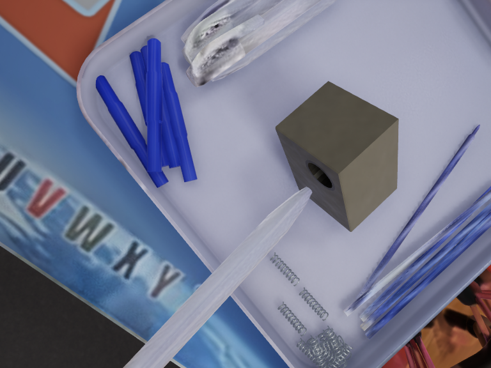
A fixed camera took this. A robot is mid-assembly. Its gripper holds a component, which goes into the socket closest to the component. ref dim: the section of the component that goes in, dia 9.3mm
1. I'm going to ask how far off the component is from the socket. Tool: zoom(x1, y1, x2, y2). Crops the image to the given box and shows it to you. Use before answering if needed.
zoom(230, 160, 350, 280)
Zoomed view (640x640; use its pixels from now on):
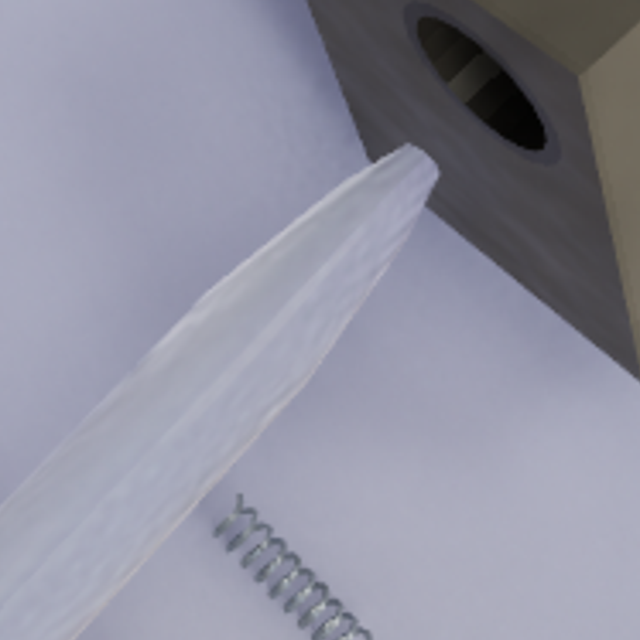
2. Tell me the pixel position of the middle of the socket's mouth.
[480, 84]
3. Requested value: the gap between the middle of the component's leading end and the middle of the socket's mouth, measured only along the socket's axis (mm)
6 mm
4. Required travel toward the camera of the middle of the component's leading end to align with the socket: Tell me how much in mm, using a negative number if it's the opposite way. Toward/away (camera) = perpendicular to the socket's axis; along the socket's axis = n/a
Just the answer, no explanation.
+4
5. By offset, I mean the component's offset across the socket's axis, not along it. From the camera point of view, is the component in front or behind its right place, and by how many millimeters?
Behind, 4 mm
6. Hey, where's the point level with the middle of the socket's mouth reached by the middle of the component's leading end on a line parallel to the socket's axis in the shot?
[478, 108]
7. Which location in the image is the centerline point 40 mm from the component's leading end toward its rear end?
[41, 567]
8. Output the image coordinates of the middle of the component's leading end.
[422, 159]
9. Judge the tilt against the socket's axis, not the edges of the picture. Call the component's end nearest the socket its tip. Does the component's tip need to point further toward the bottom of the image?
Yes
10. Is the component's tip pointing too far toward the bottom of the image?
No
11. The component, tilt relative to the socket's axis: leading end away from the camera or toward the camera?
Away
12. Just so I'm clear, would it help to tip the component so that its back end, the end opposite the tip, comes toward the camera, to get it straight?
No
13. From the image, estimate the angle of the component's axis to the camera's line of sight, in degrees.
71°
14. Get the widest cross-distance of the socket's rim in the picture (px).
178 px
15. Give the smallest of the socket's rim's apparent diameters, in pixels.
53 px
